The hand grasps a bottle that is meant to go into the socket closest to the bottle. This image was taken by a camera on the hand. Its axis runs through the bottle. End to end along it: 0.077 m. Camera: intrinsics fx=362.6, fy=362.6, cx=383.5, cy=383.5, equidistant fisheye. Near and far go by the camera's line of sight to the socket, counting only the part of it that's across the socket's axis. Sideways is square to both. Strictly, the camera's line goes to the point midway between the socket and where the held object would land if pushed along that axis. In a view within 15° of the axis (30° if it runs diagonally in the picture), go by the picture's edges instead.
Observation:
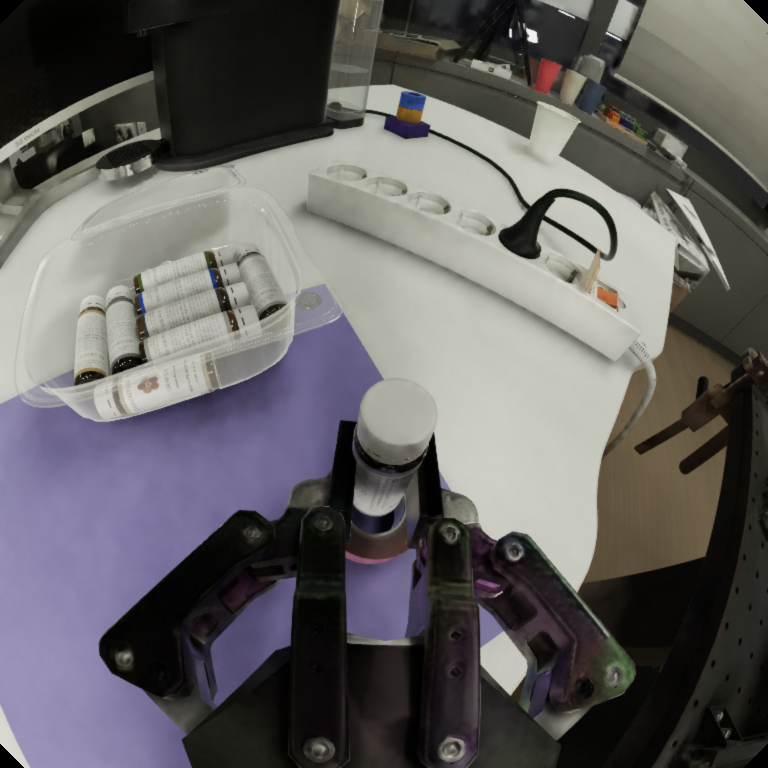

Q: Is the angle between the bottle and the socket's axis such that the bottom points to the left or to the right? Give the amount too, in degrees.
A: 3.6° right
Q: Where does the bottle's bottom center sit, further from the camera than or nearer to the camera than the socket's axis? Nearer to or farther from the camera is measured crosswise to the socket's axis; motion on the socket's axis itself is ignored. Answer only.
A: further
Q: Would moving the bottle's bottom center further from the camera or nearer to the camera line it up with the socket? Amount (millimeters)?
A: 3.7 mm nearer
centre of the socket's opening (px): (376, 504)
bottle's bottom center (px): (374, 493)
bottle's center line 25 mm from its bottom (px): (380, 475)
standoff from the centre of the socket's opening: 2.4 mm
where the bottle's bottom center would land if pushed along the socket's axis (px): (373, 494)
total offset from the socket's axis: 5.0 mm
